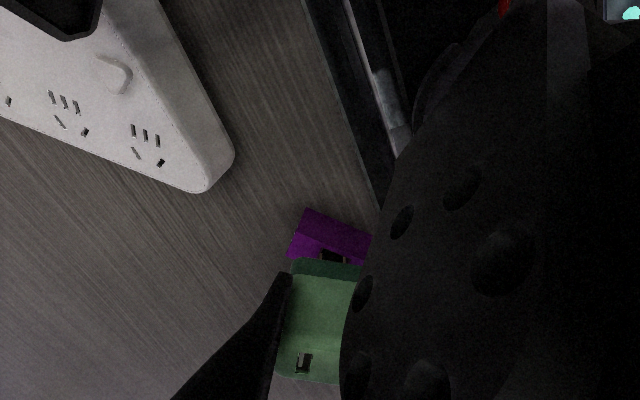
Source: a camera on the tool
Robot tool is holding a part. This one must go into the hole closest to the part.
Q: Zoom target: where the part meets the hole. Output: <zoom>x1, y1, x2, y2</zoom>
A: <zoom>240, 170, 400, 330</zoom>
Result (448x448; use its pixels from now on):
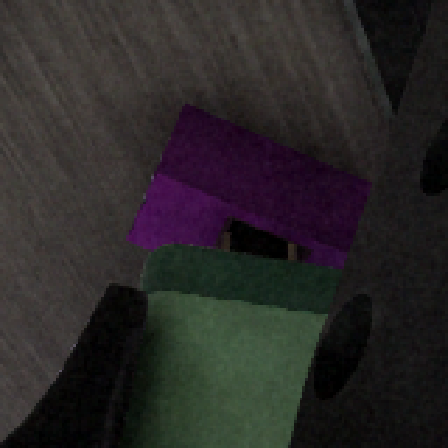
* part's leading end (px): [256, 247]
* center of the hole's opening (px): [262, 248]
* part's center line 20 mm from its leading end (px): [254, 322]
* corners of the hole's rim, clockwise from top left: [233, 218], [306, 249], [290, 276], [219, 246]
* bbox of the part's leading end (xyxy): [218, 229, 295, 265]
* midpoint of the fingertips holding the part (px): [243, 405]

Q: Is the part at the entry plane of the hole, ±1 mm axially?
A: no
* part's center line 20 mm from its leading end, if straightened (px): [240, 322]
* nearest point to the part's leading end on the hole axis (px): [257, 270]
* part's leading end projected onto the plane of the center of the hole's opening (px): [261, 226]

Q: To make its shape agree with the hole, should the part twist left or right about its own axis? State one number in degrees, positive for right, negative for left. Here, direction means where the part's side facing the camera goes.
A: 13

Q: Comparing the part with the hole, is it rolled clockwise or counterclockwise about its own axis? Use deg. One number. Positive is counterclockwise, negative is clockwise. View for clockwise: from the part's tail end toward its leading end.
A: 13

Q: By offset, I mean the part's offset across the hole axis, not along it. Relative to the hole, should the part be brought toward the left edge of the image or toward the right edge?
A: It should be brought toward the right edge.

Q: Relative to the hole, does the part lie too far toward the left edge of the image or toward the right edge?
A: It lies too far toward the left edge.

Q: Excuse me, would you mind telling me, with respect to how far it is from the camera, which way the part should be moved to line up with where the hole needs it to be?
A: Farther from the camera

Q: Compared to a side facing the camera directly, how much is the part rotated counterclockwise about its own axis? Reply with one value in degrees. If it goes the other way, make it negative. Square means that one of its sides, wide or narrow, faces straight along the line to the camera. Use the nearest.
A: -8

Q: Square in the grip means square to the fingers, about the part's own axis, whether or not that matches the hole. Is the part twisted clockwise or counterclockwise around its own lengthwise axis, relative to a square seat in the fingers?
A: counterclockwise

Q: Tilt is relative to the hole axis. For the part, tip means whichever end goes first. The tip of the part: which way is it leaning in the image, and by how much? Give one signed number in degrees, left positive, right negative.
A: 7°

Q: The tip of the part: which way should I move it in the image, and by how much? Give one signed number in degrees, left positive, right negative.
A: -7°
